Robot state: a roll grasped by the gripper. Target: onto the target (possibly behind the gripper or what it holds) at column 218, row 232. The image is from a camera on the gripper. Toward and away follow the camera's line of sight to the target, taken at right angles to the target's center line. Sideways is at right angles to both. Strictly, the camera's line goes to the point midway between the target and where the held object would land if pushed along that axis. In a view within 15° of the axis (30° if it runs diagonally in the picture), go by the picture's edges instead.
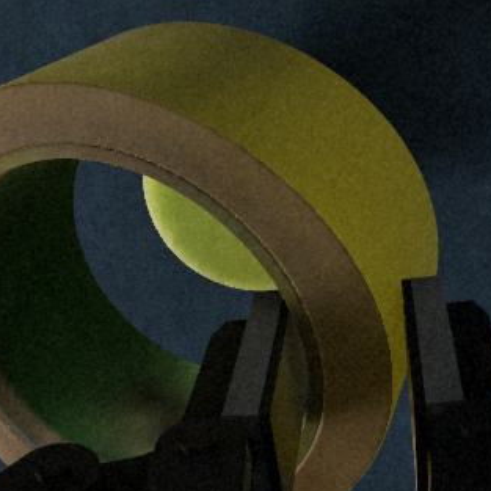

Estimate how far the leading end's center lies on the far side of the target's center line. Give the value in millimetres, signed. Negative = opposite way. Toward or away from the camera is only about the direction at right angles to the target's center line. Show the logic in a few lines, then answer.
Leading end at (213, 239), target at (218, 232)
Gap along the axis ≈ 7.6 mm
Pushed straight on, it lands at (224, 223)
Its miss has a component of 10.9 px towards the camera
Scale that way ≈ 3.22 px/mm
Offset = 10.9 / 3.22 = 3.4 mm
So: -3.4
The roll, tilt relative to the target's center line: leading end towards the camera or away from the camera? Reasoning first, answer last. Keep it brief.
If it were straight, the roll would be seen about 40° from end-on
It's seen about 35° from end-on
Its tail end leans 40 - 35 = 5° towards the camera, so its leading end points away from the camera
So: Away
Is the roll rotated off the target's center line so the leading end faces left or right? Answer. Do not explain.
Right
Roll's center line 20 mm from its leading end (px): (176, 279)
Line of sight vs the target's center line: 39°
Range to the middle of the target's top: 19.9 cm
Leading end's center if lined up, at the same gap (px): (206, 248)
